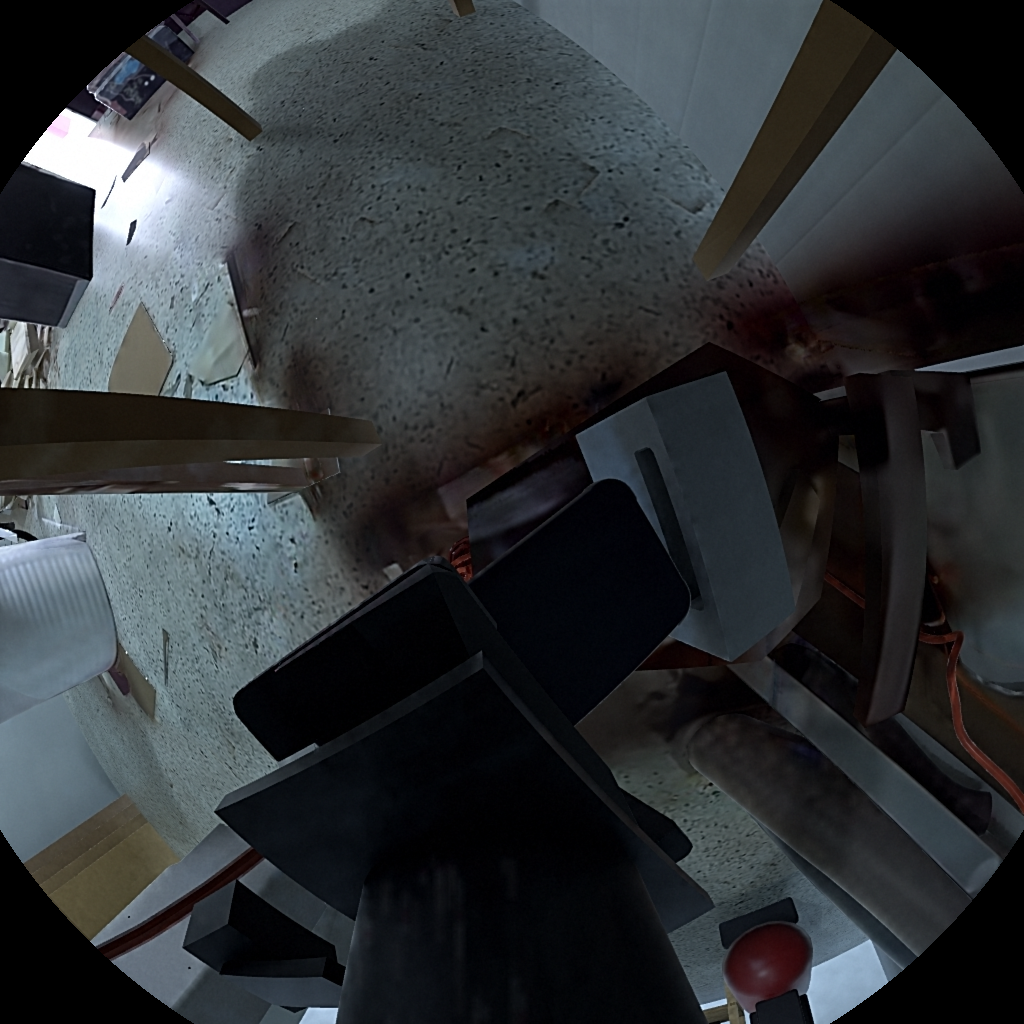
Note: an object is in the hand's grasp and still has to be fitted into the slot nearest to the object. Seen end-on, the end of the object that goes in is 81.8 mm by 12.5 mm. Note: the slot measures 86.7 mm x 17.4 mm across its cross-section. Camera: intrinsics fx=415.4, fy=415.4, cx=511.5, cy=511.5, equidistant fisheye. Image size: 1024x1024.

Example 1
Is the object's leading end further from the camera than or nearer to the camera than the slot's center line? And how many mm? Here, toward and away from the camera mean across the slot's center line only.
0 mm
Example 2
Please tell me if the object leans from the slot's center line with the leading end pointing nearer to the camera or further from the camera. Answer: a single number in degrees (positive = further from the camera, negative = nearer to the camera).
3
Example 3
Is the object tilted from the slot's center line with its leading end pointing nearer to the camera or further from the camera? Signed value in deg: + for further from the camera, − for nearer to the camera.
3
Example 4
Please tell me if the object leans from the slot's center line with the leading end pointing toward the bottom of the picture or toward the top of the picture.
Up
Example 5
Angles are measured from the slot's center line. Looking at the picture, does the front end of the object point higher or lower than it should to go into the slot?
higher
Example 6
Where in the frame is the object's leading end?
(656, 540)
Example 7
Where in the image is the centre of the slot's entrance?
(671, 532)
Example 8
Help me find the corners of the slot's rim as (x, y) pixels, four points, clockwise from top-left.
(633, 451), (650, 445), (705, 612), (685, 606)
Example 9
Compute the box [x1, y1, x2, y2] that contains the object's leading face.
[615, 479, 694, 594]
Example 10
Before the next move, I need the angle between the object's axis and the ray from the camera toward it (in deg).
59 degrees
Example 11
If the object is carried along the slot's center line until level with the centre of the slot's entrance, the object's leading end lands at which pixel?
(671, 532)
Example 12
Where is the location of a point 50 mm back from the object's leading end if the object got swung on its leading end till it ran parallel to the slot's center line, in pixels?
(567, 585)
